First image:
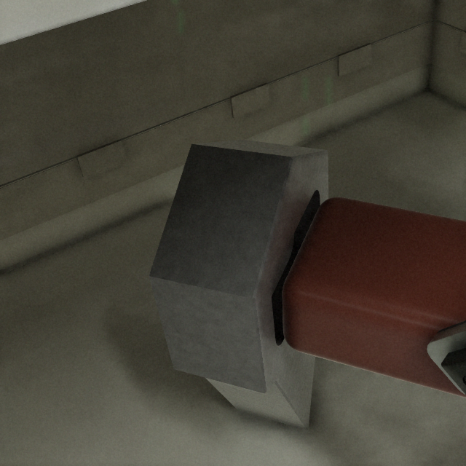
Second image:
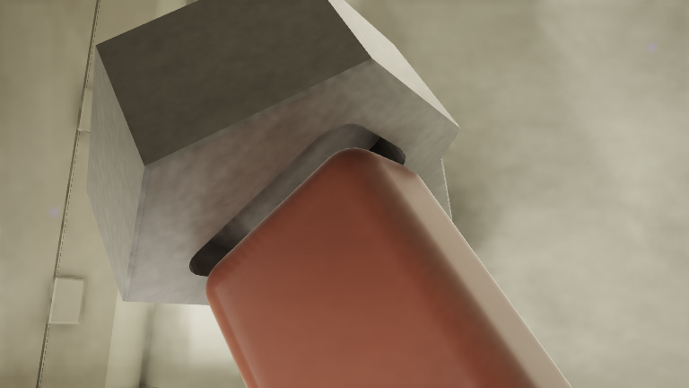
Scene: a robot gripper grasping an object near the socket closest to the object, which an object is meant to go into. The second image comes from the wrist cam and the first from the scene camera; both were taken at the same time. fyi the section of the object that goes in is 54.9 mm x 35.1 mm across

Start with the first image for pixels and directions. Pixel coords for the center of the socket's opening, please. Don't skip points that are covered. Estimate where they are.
[298, 265]

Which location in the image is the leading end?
[300, 267]

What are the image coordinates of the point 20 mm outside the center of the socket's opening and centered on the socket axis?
[353, 275]

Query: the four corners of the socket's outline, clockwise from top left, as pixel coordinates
[319, 181], [321, 252], [277, 355], [269, 282]

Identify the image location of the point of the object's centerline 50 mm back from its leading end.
[442, 300]

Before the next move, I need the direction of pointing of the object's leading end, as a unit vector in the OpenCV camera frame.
[-0.93, -0.20, 0.32]

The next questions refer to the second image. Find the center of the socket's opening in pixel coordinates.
[300, 212]

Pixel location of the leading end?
[302, 216]

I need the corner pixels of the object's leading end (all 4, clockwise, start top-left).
[201, 271], [339, 139], [398, 164], [274, 274]

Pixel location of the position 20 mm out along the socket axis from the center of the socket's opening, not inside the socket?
[337, 278]

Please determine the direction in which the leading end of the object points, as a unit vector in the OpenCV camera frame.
[-0.49, -0.76, 0.43]

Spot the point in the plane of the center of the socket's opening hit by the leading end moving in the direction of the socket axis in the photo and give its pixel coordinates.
[301, 213]

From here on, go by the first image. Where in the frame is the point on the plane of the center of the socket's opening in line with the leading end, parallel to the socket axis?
[298, 267]

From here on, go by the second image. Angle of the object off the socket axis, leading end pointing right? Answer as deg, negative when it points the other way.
-1

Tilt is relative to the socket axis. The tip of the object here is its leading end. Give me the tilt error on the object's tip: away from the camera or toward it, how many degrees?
Toward the camera, 3°

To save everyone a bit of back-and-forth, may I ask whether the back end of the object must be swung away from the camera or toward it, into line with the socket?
Toward

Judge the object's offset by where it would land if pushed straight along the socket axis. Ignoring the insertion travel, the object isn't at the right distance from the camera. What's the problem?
It's too far from the camera.

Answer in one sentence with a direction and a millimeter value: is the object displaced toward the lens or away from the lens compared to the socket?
It is displaced 0.6 mm away from the lens.
